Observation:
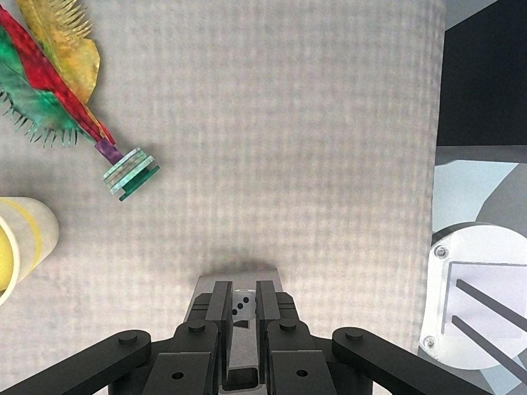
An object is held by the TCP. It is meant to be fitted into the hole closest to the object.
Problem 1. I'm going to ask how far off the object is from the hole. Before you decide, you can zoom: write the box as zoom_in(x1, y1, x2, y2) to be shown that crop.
zoom_in(160, 235, 320, 395)
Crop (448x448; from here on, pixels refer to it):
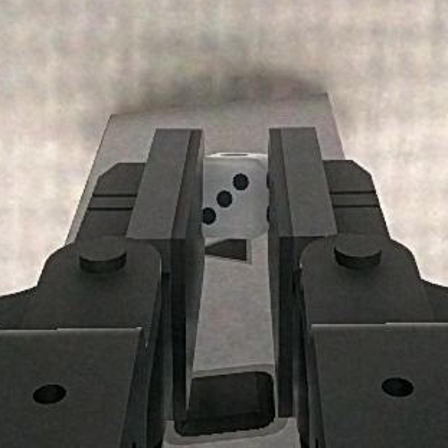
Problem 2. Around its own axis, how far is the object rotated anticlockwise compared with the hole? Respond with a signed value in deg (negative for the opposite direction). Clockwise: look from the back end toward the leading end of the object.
-13
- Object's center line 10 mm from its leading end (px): (234, 163)
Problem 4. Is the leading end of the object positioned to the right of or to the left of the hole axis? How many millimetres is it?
3.8 mm right
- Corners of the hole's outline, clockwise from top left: (178, 379), (272, 368), (276, 427), (172, 438)
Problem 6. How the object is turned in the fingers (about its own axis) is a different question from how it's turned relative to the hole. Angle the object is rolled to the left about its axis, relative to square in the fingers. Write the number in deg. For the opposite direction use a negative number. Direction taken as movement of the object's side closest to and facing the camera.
14
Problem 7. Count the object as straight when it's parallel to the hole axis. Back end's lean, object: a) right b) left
a
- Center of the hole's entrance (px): (224, 402)
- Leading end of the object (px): (234, 234)
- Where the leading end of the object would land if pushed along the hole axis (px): (250, 399)
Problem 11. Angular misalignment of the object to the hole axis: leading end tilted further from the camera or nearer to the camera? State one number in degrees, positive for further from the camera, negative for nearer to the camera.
-16
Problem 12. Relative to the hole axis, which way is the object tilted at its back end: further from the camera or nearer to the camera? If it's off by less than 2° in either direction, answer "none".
Further
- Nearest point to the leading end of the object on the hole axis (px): (207, 237)
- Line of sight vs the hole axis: 58°
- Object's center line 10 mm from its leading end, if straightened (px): (227, 168)
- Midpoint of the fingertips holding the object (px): (235, 212)
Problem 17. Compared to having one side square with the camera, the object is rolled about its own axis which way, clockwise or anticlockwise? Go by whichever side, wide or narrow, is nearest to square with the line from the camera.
Clockwise
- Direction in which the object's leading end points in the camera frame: [0.01, 0.99, -0.16]
